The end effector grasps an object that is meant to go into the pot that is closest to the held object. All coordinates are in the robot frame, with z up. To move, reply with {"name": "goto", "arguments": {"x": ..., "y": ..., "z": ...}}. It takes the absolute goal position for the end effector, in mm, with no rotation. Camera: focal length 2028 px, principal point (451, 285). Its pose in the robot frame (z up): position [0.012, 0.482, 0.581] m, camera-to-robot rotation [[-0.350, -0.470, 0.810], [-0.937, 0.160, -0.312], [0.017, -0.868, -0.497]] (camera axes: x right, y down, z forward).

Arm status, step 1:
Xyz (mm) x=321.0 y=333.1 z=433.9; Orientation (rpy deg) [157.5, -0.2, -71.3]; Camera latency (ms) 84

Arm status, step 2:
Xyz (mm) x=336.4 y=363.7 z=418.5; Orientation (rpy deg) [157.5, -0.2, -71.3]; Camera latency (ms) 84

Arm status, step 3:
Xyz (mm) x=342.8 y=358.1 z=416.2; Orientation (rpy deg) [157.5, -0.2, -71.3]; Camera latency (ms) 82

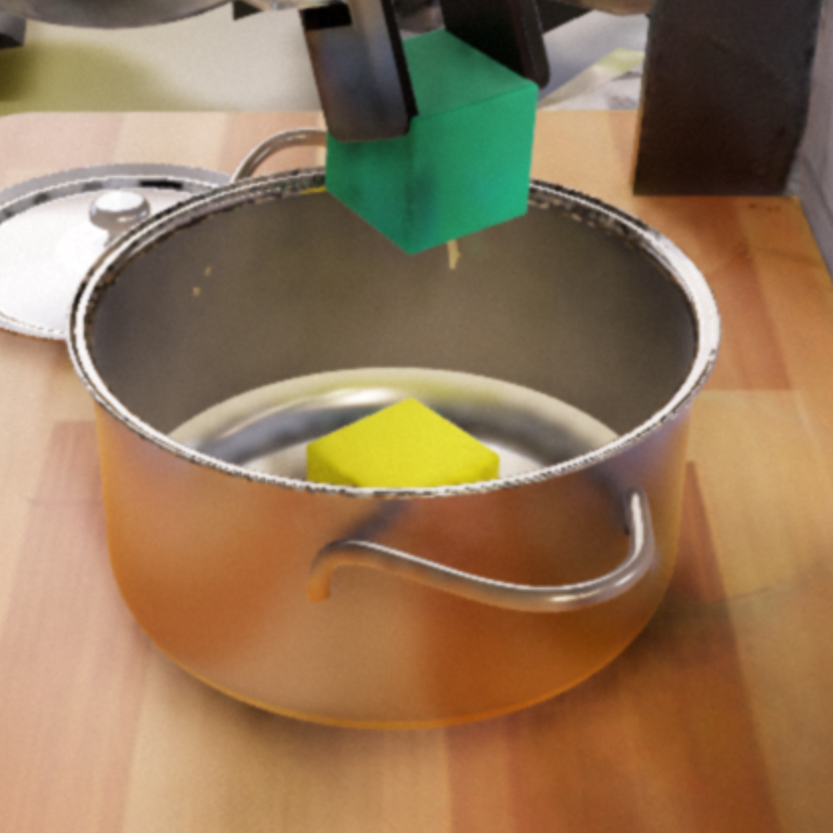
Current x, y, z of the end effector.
x=342.8 y=358.1 z=416.2
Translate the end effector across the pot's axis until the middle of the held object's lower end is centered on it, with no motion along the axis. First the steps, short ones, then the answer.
Now at x=342.8 y=358.1 z=416.2
Move by x=-2.8 y=7.3 z=0.0
x: 342.8 - 2.8 = 340.0
y: 358.1 + 7.3 = 365.4
z: 416.2 + 0.0 = 416.2
So: {"name": "goto", "arguments": {"x": 340.0, "y": 365.4, "z": 416.2}}
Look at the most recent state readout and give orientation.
[157.5, -0.2, -71.3]
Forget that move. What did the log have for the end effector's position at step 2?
x=336.4 y=363.7 z=418.5
